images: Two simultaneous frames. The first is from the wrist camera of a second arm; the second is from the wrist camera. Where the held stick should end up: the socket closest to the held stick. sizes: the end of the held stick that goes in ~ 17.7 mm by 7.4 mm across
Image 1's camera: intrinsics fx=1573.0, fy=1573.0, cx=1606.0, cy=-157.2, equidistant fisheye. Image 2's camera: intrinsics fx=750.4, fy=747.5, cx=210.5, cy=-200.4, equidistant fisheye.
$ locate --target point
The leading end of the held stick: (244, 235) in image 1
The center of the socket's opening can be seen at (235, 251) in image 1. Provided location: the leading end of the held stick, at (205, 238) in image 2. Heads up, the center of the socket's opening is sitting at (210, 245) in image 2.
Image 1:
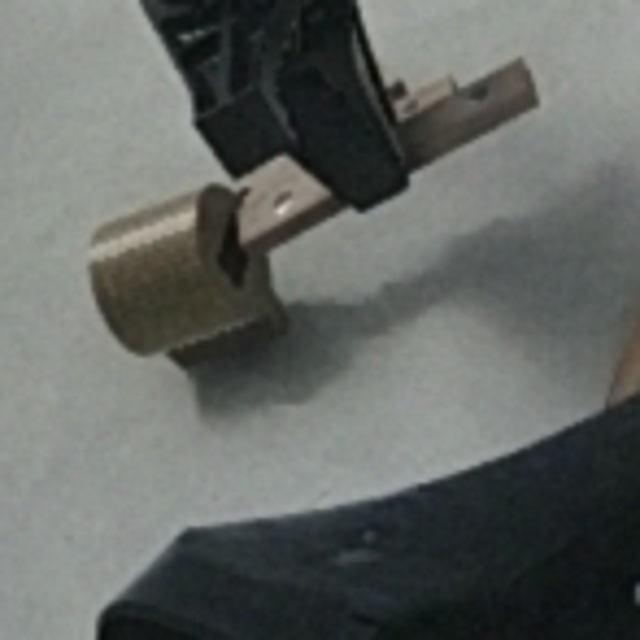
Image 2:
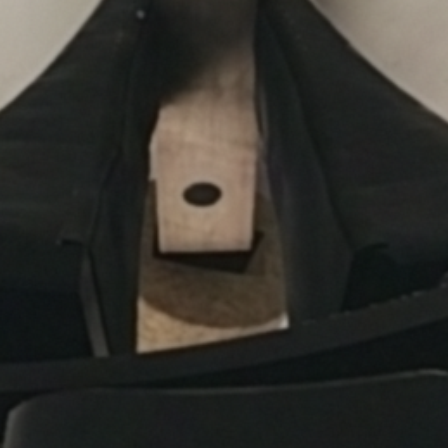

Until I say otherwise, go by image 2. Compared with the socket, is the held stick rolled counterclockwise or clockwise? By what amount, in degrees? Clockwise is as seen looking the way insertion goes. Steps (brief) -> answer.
Across its leading end, its midline runs from (160, 238) to (249, 237)
Matched to the socket, that would run from (160, 236) to (249, 239)
So it's rolled about 5° counterclockwise
So: 5° counterclockwise

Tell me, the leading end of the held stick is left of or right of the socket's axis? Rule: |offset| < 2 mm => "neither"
neither

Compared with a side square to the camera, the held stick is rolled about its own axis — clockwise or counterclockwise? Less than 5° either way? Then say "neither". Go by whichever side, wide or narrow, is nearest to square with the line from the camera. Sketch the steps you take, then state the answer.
Across its leading end, its midline runs from (160, 238) to (249, 237)
Square to the camera, that would run from (160, 237) to (249, 238)
So it's rolled about 2° counterclockwise
So: neither

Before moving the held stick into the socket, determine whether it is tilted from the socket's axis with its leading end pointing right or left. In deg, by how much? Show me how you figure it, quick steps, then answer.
Leading end at (205, 238)
50 mm back along its center line: (206, 46)
If it were straight, that would be at (281, 54)
The difference has a component of 72.1 px left
At about 6.24 px/mm, that's 72.1 / 6.24 = 11.6 mm
Its rear end leans asin(11.6 / 50) = 13° that way, so its leading end points right
So: 13° right

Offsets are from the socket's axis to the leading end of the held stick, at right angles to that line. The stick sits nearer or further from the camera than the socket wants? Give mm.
Nearer, 2.9 mm.

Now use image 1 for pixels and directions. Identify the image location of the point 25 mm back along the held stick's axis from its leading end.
(307, 200)

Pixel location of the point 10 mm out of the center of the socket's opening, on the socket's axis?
(259, 242)

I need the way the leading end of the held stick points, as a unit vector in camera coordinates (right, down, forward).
[-0.75, 0.41, -0.52]

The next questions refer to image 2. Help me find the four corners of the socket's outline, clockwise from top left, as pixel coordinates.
(157, 211), (264, 231), (265, 278), (151, 258)

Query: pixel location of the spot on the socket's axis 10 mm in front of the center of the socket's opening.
(223, 217)

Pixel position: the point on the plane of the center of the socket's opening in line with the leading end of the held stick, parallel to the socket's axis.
(199, 252)

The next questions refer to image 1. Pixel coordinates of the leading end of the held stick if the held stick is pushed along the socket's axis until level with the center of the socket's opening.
(232, 240)
